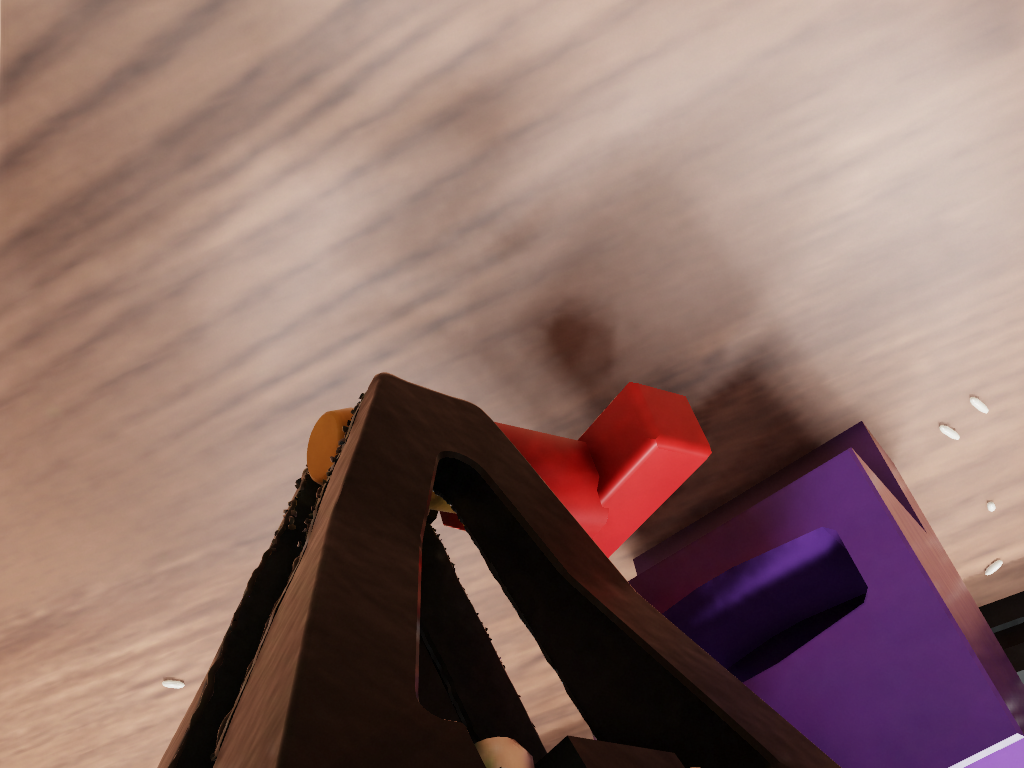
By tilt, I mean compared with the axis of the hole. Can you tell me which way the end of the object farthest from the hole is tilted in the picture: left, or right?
Left
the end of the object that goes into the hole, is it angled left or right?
right
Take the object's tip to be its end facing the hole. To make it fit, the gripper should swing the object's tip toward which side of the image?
Left
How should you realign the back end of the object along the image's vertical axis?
Tilt it up
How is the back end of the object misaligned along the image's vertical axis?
Tilted down
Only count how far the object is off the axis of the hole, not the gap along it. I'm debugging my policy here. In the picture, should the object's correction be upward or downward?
Downward
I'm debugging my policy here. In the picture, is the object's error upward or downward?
Upward
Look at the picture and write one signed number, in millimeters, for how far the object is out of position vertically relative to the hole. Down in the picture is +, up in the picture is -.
-15.3 mm
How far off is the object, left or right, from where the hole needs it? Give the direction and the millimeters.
8.6 mm left
